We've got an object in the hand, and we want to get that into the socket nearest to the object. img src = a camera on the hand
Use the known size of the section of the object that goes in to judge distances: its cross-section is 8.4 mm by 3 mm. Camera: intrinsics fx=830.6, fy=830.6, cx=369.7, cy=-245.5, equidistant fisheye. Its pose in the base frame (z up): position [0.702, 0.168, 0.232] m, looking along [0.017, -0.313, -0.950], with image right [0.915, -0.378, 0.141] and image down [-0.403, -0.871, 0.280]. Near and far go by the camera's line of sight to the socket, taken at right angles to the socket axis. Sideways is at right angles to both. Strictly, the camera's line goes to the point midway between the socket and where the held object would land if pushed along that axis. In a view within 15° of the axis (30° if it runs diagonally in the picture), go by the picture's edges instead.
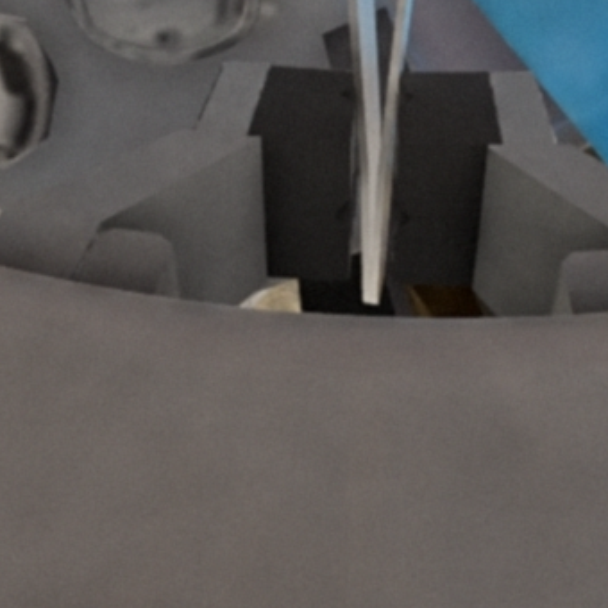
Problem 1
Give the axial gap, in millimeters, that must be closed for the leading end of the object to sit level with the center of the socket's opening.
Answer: 10.1 mm
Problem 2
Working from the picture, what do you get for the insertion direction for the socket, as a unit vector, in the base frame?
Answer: [0.00, -1.00, 0.00]
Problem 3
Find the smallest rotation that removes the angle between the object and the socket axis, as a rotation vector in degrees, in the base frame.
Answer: [-2, 0, 23]
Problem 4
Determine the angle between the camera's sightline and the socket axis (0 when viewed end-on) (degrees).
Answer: 35
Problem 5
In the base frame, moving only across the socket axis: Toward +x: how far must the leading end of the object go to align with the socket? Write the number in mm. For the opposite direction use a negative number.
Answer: +7.2
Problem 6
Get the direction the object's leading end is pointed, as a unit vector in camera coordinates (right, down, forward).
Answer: [-0.01, 0.95, 0.31]
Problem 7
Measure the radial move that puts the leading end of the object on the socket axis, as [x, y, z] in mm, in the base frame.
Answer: [7.2, 0.0, 0.9]
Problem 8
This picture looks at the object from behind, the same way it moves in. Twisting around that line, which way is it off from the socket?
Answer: Clockwise.
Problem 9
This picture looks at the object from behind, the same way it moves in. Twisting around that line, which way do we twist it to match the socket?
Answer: Counterclockwise.
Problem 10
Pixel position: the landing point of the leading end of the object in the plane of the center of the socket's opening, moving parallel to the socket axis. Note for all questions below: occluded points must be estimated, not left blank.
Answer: (400, 322)
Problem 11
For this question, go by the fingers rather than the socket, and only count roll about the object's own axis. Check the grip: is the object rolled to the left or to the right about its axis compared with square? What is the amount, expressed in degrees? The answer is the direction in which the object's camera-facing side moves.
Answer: 7 degrees left
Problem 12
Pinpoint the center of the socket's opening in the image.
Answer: (449, 310)
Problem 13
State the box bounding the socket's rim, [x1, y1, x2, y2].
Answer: [410, 264, 491, 359]
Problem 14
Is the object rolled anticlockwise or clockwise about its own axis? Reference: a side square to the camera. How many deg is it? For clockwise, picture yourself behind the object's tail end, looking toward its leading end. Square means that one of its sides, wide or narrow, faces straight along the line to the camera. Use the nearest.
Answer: 8 degrees clockwise
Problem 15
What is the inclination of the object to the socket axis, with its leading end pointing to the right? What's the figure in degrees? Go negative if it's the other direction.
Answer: -21
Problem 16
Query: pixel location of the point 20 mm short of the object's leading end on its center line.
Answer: (377, 197)
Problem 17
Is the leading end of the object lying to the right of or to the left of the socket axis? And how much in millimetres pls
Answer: 6.6 mm left
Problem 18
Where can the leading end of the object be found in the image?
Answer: (374, 289)
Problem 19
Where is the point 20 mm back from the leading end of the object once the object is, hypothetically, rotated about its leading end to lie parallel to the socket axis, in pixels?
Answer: (311, 207)
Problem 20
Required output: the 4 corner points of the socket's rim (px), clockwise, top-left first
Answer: (410, 286), (463, 264), (491, 335), (432, 359)
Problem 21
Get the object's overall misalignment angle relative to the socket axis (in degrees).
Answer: 23
